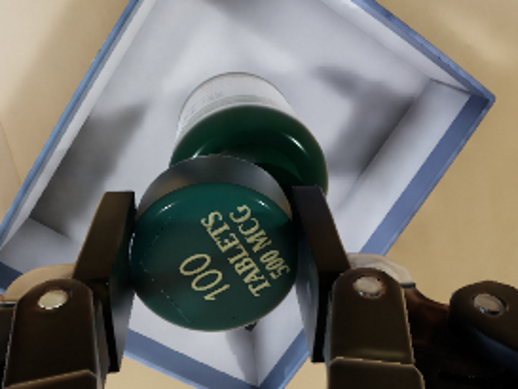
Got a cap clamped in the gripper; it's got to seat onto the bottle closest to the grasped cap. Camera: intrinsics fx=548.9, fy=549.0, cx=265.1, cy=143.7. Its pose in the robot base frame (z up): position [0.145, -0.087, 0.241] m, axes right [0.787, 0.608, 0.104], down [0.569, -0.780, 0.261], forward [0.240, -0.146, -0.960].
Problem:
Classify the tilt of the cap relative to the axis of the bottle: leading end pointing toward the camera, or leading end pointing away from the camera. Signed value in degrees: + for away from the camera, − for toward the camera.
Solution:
-6
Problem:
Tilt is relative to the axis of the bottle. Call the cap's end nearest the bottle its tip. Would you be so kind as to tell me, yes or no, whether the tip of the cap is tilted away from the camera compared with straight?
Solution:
No
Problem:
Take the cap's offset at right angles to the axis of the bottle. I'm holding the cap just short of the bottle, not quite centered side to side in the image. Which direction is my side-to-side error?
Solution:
Leftward.
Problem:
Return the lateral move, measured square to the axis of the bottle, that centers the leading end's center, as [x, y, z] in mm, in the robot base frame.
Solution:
[9.1, 6.3, 0.0]
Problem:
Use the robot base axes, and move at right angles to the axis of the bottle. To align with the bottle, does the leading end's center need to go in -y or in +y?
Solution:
+y
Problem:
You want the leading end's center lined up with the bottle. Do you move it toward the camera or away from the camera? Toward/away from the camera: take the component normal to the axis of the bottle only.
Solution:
Away
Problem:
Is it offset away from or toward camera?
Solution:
Toward
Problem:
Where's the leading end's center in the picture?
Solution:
(214, 225)
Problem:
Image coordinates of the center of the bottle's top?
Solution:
(256, 218)
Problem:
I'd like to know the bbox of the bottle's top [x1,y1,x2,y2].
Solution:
[197, 163, 313, 271]
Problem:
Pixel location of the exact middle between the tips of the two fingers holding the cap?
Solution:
(214, 222)
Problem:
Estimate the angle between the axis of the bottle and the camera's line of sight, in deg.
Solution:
23°
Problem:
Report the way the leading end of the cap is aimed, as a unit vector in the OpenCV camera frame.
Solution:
[-0.08, -0.37, 0.92]
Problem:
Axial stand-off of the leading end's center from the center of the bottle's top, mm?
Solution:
4.7 mm
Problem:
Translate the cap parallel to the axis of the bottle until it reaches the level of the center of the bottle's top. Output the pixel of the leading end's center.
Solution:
(214, 218)
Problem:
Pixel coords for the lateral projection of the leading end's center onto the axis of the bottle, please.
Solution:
(257, 225)
